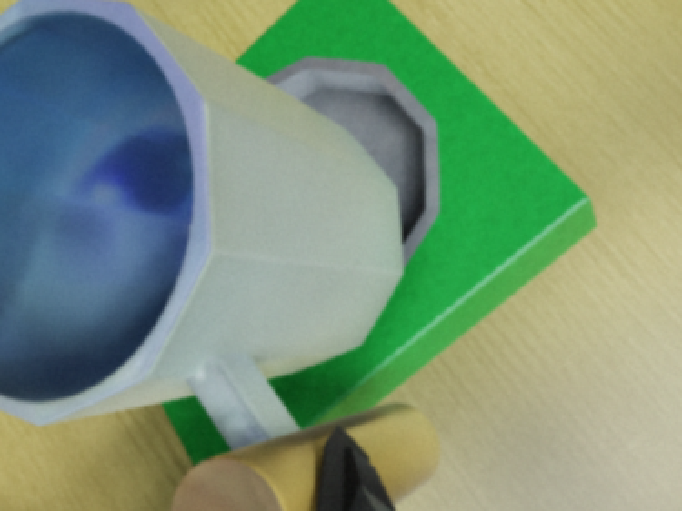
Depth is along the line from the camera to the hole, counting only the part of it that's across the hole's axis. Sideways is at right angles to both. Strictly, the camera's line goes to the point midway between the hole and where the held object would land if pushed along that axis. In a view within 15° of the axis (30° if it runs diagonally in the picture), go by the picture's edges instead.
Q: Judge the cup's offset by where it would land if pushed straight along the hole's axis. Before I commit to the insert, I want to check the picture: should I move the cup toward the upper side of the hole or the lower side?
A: Move it toward the upper side in the picture.
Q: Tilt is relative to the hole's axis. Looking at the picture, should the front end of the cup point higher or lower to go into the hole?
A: lower
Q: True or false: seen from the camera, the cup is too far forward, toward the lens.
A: True
